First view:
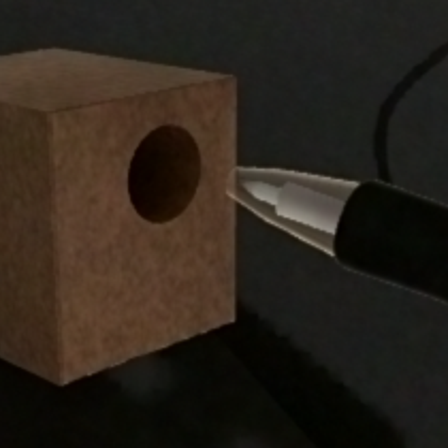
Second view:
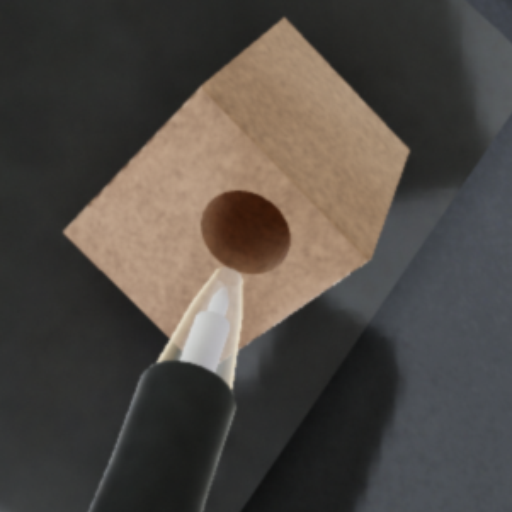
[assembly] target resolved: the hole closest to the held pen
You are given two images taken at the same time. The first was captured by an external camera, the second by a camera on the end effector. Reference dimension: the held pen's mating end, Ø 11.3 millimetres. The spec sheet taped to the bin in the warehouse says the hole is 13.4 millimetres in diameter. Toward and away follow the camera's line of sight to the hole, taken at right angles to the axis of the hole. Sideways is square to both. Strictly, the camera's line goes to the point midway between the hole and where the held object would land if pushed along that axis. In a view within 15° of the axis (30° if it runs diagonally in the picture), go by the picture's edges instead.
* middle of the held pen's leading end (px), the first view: (232, 180)
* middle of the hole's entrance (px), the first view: (165, 174)
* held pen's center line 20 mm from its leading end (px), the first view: (375, 229)
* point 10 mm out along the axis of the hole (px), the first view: (218, 187)
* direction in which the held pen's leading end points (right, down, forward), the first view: [-0.82, -0.33, 0.47]
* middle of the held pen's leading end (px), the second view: (228, 276)
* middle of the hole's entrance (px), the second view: (244, 233)
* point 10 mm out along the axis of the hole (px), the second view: (221, 268)
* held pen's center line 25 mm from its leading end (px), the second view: (168, 449)
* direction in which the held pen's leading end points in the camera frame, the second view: [0.29, -0.70, 0.66]
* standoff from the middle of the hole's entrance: 11.3 mm
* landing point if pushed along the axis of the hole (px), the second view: (255, 236)
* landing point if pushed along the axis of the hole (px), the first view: (171, 166)
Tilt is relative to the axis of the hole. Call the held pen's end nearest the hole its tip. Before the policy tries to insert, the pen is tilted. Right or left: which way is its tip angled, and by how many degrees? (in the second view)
Left, 11 degrees
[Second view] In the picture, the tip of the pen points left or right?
left
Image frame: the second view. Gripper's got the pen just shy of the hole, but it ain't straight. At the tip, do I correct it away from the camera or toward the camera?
Away
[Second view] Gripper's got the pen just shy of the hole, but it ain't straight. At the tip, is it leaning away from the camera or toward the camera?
Toward
